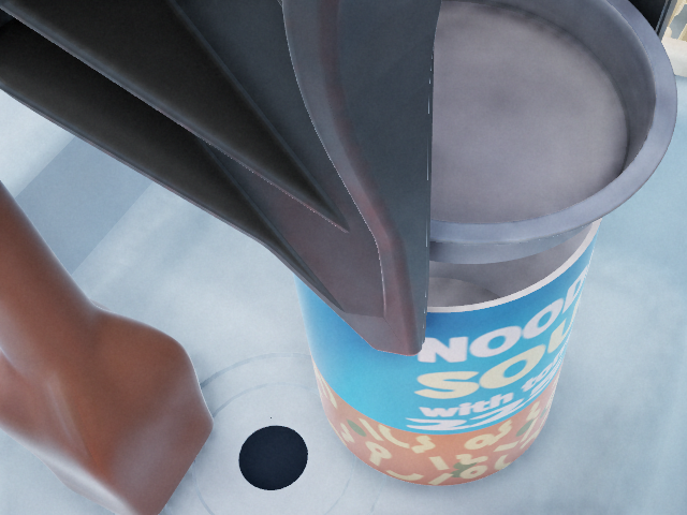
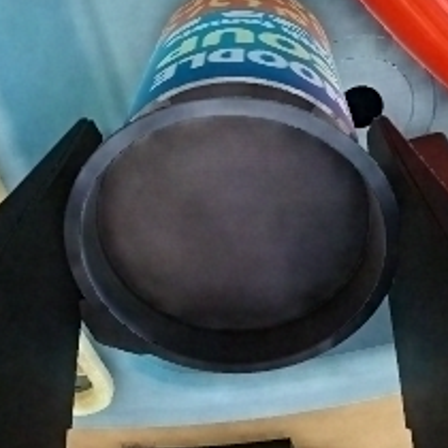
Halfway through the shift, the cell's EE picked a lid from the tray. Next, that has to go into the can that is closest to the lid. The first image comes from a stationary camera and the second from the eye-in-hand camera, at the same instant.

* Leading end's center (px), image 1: (456, 118)
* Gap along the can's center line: 16.1 mm
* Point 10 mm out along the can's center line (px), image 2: (236, 221)
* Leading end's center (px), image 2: (233, 226)
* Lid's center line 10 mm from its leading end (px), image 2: (232, 253)

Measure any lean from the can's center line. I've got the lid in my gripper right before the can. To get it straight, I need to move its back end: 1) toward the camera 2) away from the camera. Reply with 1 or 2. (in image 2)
2

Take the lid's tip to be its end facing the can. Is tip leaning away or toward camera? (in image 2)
away

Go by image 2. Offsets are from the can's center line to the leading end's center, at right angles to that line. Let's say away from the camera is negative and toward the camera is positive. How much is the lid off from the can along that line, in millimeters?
+3.3 mm

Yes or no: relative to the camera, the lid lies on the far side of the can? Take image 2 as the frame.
No
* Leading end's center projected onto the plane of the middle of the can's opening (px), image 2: (235, 184)
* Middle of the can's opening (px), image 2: (237, 195)
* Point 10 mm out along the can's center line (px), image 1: (438, 137)
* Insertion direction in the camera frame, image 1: [0.08, 0.59, 0.80]
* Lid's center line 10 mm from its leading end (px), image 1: (462, 76)
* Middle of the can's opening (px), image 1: (437, 175)

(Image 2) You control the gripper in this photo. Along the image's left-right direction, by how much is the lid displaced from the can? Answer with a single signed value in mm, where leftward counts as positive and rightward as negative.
+0.7 mm

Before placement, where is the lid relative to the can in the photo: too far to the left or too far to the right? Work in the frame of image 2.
It's too far to the left.
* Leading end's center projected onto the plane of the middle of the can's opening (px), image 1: (453, 181)
